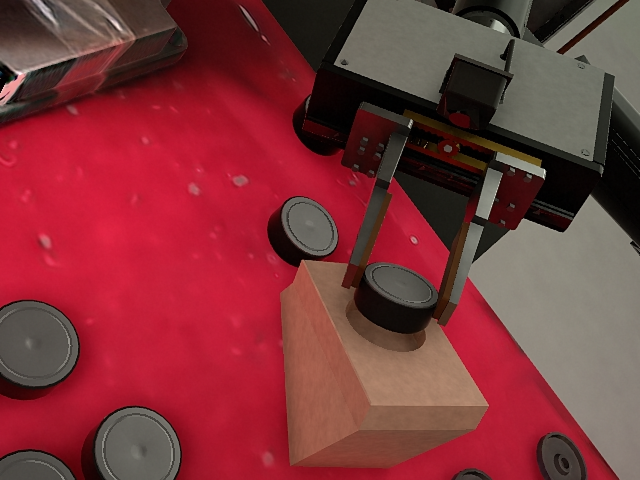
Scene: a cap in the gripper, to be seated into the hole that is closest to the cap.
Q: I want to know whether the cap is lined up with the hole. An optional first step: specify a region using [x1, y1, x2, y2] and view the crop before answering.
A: [310, 220, 480, 390]
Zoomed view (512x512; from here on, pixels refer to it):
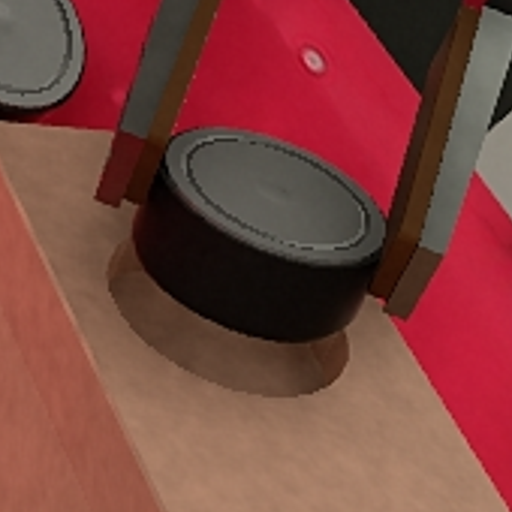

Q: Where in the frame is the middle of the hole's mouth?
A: (228, 308)

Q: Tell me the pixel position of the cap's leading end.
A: (241, 272)

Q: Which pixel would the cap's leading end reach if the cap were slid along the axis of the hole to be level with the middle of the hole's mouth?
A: (225, 306)

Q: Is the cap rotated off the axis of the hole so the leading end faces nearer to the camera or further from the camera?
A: Nearer

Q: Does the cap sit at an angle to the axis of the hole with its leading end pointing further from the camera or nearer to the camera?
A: Nearer

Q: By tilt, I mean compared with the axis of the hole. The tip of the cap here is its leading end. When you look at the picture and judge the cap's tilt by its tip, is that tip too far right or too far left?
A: The tip is too far right.

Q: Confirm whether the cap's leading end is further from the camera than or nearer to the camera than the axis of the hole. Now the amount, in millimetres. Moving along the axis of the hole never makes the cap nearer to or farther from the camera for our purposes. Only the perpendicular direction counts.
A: Further, 0.3 mm
